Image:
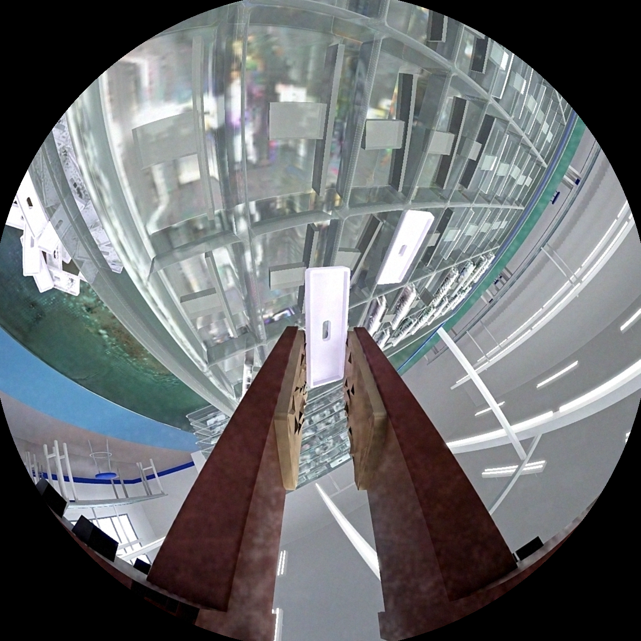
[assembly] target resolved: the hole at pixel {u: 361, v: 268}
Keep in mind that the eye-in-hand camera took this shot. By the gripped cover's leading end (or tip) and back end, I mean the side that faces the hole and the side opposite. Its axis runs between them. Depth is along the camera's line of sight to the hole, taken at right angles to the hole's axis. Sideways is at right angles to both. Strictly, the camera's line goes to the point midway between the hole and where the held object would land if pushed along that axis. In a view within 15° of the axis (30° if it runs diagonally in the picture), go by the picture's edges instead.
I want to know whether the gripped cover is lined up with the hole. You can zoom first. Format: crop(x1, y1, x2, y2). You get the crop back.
crop(130, 170, 440, 480)
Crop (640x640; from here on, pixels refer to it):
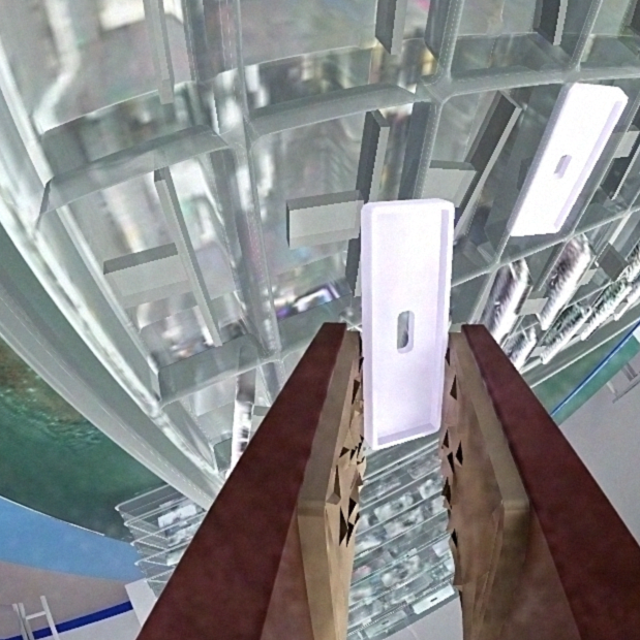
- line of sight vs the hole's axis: 60°

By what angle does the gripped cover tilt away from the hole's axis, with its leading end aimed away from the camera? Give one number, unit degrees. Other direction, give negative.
29
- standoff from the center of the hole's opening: 11 mm
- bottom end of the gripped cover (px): x=400, y=328

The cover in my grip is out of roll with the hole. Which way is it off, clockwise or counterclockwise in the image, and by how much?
Clockwise, by 11°.

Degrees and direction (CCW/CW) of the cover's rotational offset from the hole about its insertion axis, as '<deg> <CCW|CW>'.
11 CW
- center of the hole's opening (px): x=476, y=203

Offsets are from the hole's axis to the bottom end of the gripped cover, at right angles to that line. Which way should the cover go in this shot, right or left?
It should go right.

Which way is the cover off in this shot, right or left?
It's off to the left.

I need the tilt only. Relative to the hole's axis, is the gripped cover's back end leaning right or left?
right
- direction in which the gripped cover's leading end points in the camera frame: [-0.44, -0.35, 0.83]
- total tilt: 32°
